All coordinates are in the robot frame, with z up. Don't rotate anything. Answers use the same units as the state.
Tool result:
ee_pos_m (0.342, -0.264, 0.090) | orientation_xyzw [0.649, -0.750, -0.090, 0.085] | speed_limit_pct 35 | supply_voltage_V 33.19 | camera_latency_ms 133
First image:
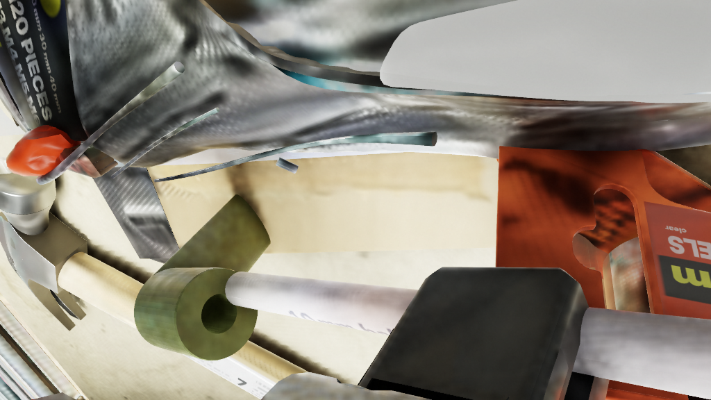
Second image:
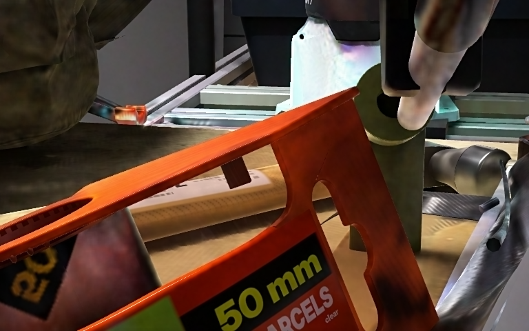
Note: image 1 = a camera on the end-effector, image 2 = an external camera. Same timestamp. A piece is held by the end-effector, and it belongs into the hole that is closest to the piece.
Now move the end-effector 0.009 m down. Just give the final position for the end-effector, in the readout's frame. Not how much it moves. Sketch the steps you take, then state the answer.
Now at (0.342, -0.264, 0.090)
Move by (0.000, 0.000, -0.009)
x: 0.342 + 0.000 = 0.342
y: -0.264 + 0.000 = -0.264
z: 0.090 - 0.009 = 0.081
Answer: (0.342, -0.264, 0.081)
